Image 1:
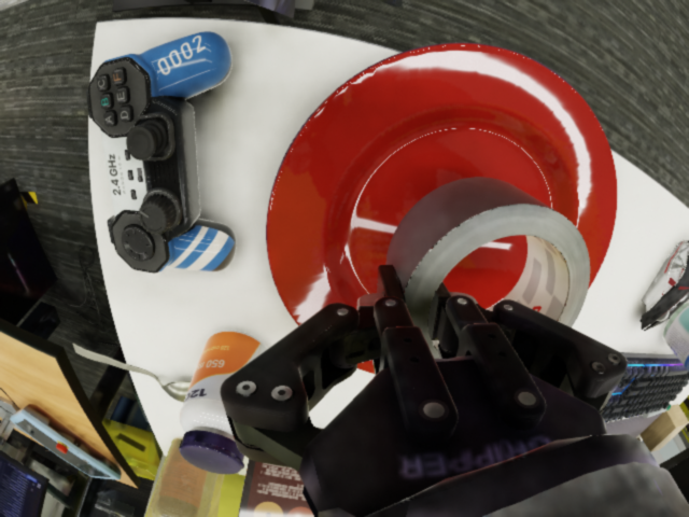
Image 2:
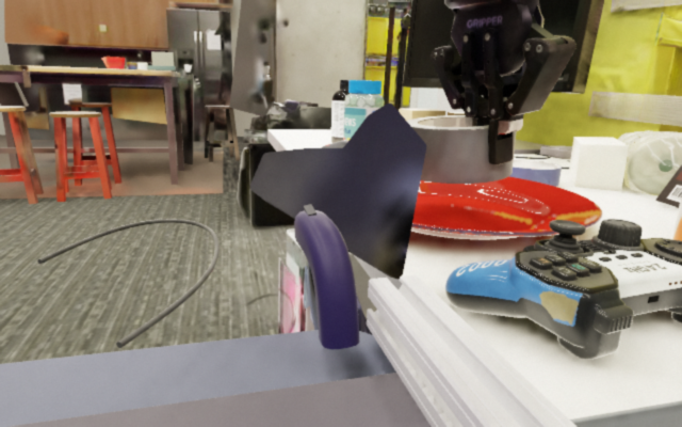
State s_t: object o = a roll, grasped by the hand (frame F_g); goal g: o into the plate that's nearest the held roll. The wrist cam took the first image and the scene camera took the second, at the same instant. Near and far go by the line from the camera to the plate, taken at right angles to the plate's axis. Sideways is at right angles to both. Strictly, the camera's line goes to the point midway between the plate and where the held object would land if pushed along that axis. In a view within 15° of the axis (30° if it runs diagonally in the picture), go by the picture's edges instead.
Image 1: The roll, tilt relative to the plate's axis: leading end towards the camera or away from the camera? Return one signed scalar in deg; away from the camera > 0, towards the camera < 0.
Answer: 4
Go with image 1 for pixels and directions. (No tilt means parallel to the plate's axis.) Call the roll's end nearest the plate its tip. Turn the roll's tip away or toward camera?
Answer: toward
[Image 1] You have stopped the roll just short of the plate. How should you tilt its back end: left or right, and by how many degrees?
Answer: Left, 3°
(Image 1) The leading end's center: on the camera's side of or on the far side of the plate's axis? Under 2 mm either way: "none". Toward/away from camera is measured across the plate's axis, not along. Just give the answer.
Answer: camera's side
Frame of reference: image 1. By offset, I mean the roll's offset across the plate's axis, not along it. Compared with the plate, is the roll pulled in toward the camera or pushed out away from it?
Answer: Pulled in
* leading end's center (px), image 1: (472, 263)
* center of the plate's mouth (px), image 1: (465, 255)
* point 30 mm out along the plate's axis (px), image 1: (481, 281)
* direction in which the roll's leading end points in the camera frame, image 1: [-0.01, -0.44, 0.90]
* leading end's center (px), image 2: (456, 170)
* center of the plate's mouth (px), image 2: (456, 192)
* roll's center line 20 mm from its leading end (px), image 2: (456, 149)
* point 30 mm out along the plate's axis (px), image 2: (459, 162)
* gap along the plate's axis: 23.7 mm
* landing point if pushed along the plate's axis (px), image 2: (453, 194)
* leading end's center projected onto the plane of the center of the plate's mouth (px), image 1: (459, 243)
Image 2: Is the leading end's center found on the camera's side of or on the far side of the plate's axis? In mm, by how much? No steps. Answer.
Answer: 10.3 mm to the camera's side
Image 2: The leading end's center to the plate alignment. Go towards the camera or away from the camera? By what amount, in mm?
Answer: 10.3 mm away
